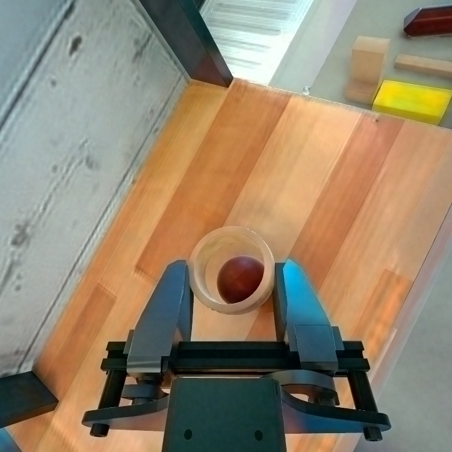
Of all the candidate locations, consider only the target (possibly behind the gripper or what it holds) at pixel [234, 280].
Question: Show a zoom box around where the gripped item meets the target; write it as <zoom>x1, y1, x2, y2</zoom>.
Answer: <zoom>150, 210, 290, 350</zoom>
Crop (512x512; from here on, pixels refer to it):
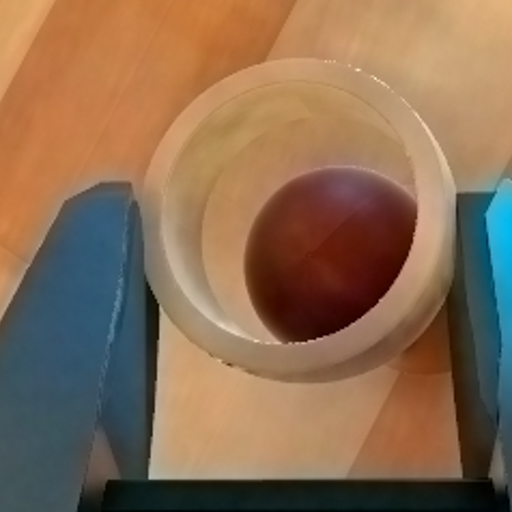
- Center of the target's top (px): [308, 257]
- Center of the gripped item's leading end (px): [314, 231]
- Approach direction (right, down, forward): [0.35, 0.23, 0.91]
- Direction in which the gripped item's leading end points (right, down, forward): [0.28, 0.35, 0.90]
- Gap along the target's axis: 3.8 mm
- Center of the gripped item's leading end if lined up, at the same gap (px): [299, 256]
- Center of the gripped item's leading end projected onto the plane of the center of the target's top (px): [323, 233]
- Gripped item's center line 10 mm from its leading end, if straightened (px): [290, 225]
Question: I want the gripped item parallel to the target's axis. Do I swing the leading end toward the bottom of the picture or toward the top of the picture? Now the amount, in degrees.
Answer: 7.5° up
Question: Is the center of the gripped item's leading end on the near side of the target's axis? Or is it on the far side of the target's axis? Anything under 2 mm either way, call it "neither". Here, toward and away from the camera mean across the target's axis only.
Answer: neither
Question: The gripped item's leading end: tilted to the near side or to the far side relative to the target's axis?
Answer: Far side
